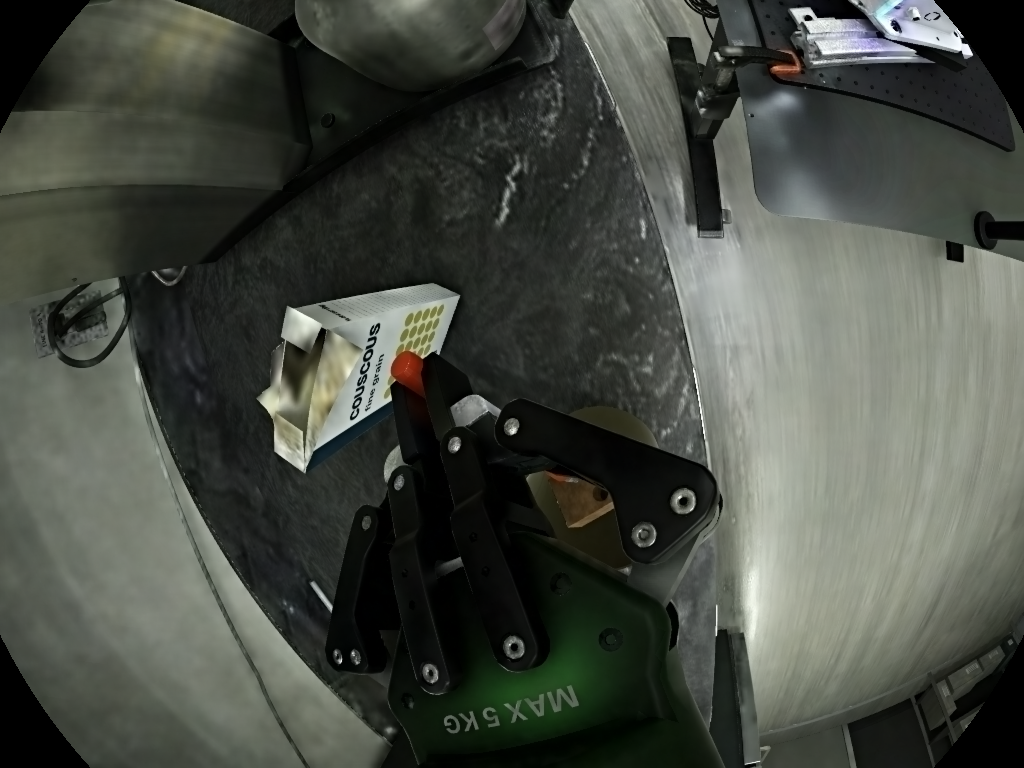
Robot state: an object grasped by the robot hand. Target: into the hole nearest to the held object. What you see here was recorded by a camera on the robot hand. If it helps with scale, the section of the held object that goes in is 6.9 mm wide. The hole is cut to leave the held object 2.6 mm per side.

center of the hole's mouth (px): [600, 492]
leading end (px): [578, 481]
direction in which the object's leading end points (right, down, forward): [0.55, 0.46, 0.69]
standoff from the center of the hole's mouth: 29 mm
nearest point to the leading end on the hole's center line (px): [580, 490]
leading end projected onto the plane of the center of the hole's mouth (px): [598, 484]
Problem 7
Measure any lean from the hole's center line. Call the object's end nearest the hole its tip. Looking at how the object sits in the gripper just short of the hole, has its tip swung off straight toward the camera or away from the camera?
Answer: Its tip has swung 2° away from the camera.
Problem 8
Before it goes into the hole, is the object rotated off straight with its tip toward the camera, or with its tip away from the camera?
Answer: It's rotated with its tip away from the camera.
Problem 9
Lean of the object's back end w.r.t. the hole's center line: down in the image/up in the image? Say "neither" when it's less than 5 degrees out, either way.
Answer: up
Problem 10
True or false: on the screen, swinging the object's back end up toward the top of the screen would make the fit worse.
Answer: True
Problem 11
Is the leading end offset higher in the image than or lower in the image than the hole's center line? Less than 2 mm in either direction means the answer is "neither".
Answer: higher
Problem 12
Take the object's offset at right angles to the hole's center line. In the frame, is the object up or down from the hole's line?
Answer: It's up from the line in the frame.
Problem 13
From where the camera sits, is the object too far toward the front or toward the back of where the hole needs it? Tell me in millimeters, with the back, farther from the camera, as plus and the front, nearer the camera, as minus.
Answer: +2 mm
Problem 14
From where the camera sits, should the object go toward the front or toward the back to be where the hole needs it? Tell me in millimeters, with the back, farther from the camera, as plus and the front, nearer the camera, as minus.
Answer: -2 mm
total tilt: 11 degrees
